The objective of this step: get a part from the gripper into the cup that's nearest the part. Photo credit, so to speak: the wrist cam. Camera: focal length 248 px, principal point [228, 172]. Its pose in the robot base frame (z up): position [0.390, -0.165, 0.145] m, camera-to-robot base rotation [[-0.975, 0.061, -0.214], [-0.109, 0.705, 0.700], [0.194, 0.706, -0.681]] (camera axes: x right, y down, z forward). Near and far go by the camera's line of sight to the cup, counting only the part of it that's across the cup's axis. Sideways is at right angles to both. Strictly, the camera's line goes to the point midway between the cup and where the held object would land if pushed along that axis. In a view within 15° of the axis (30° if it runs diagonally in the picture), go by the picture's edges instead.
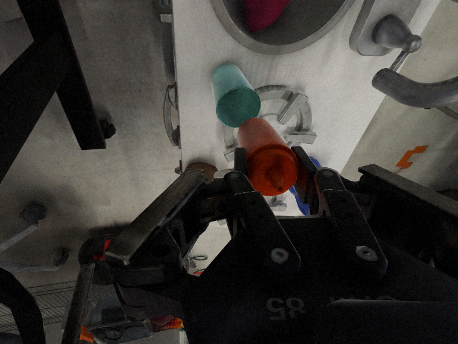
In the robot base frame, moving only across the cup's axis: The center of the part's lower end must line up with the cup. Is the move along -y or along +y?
-y
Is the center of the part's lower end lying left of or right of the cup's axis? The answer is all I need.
right
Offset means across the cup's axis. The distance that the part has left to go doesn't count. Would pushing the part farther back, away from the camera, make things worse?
Yes
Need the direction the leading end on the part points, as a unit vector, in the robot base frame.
[-0.20, 0.36, -0.91]
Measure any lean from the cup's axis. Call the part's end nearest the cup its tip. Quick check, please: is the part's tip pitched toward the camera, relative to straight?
No
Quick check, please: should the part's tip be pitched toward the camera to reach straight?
Yes
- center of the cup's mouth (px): [238, 108]
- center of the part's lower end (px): [255, 135]
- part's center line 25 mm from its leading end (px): [258, 143]
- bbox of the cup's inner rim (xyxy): [217, 88, 259, 127]
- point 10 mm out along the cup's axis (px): [240, 114]
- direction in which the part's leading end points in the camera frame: [-0.02, -0.40, 0.92]
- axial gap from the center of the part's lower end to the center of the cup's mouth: 41.5 mm
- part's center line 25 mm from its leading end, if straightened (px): [262, 153]
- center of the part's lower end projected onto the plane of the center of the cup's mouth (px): [244, 111]
